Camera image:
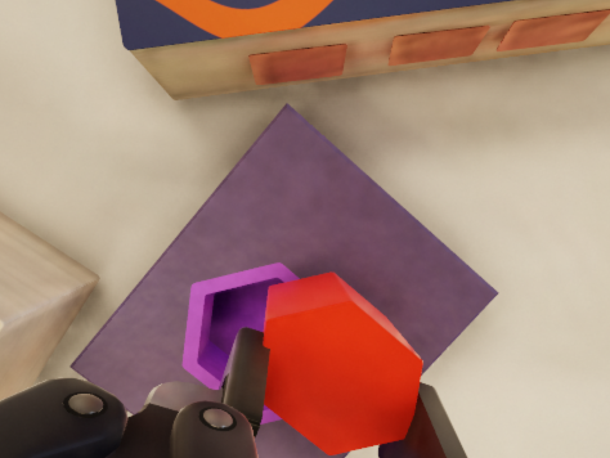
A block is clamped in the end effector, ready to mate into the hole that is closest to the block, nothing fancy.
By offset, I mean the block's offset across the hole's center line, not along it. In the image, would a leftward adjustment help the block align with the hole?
Yes
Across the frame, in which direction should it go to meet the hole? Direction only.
left
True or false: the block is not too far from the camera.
True
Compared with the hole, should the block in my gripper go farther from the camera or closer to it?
It should go farther from the camera.
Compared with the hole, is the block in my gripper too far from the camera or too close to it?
It's too close to the camera.
